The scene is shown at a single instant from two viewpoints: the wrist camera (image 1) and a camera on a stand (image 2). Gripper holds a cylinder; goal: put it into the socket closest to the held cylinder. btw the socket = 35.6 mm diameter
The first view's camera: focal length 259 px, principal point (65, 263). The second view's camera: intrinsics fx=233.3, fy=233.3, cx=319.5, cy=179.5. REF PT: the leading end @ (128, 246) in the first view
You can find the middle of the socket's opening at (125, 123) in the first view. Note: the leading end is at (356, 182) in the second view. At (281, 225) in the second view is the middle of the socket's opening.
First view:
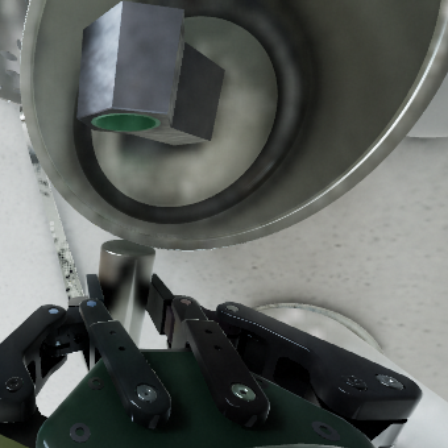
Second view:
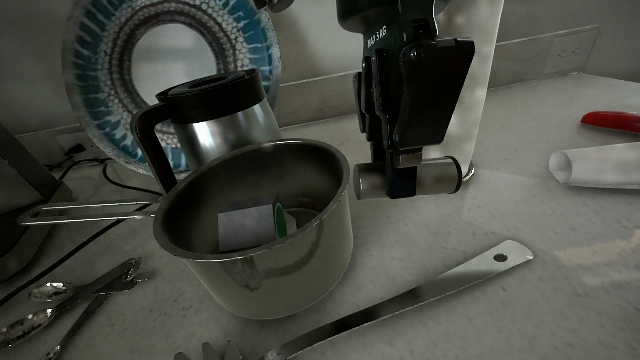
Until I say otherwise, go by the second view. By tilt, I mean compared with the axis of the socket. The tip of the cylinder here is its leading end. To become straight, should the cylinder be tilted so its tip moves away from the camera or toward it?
It should be tilted so its tip moves away from the camera.
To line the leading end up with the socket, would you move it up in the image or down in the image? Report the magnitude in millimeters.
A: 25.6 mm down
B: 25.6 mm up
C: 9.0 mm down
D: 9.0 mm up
A
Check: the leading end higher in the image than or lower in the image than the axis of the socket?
Higher
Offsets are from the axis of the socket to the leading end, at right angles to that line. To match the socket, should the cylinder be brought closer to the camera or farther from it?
Farther
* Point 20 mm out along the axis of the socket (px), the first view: (120, 159)
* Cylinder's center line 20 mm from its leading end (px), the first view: (123, 278)
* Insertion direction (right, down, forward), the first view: [0.07, -0.96, -0.26]
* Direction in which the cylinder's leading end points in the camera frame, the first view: [0.04, -0.93, -0.37]
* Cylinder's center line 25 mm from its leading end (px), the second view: (385, 179)
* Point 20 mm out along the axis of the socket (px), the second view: (304, 221)
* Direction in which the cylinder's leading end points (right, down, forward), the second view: [-1.00, 0.08, -0.02]
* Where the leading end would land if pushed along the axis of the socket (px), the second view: (275, 196)
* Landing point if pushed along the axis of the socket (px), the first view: (146, 111)
